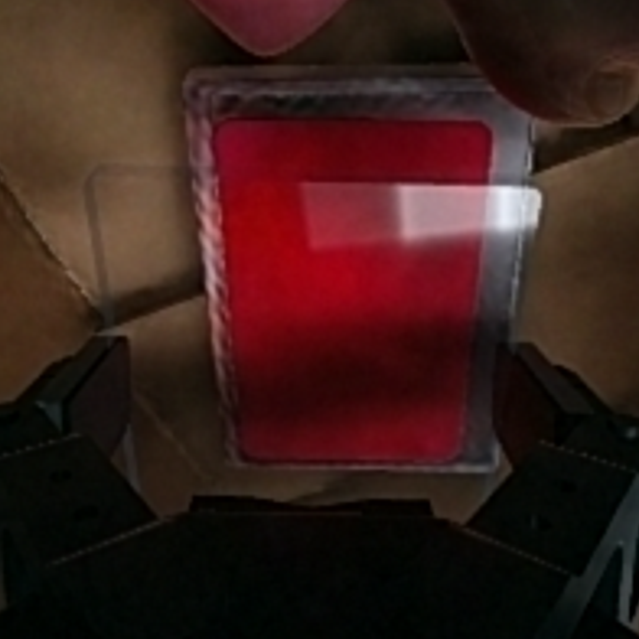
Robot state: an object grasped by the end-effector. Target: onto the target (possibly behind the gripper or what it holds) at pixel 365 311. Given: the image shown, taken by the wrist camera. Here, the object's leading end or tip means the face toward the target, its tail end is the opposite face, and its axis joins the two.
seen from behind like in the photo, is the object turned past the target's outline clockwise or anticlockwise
clockwise
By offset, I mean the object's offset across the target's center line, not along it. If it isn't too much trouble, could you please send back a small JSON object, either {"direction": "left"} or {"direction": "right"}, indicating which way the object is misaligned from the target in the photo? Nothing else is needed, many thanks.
{"direction": "left"}
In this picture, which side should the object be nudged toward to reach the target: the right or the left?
It should be nudged toward the right.
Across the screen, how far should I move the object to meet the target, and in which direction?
13.7 mm to the right
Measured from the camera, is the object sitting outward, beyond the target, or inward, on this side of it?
Outward
